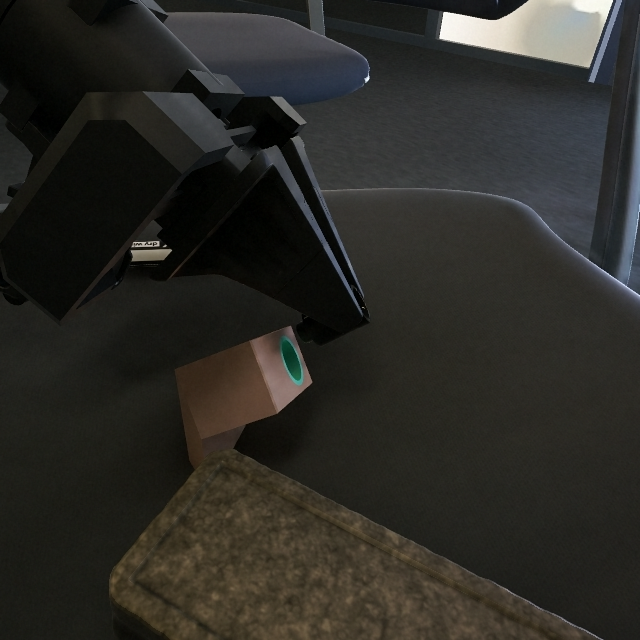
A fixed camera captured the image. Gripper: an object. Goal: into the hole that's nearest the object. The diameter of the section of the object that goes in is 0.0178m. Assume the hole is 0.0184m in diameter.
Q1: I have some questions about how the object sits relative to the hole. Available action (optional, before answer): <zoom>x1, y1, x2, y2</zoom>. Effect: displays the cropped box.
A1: <zoom>240, 230, 400, 390</zoom>
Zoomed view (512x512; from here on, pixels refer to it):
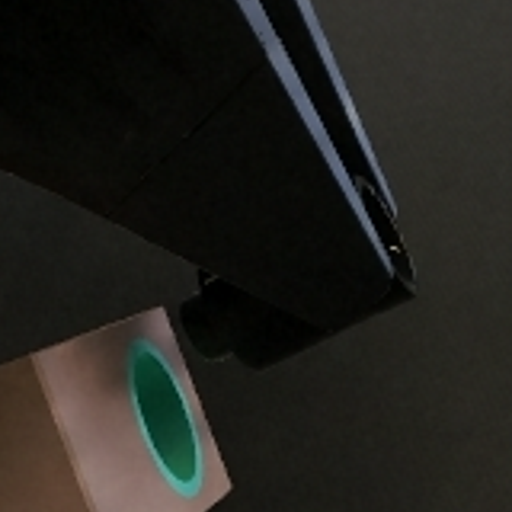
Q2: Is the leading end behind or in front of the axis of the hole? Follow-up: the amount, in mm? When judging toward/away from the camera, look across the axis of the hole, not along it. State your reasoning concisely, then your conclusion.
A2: Leading end at [196, 332], hole at [165, 416]
Gap along the axis ≈ 6.7 mm
Pushed straight in, it lands at [151, 349]
Its miss has a component of 9.9 px away from the viewer
Scale that way ≈ 2.29 px/mm
Offset = 9.9 / 2.29 = 4.3 mm
Answer: behind, 4.3 mm
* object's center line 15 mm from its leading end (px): [292, 283]
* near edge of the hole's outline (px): [145, 425]
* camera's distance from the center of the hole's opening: 22.9 cm
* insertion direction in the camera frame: [-0.91, 0.34, 0.24]
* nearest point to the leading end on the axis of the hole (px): [211, 400]
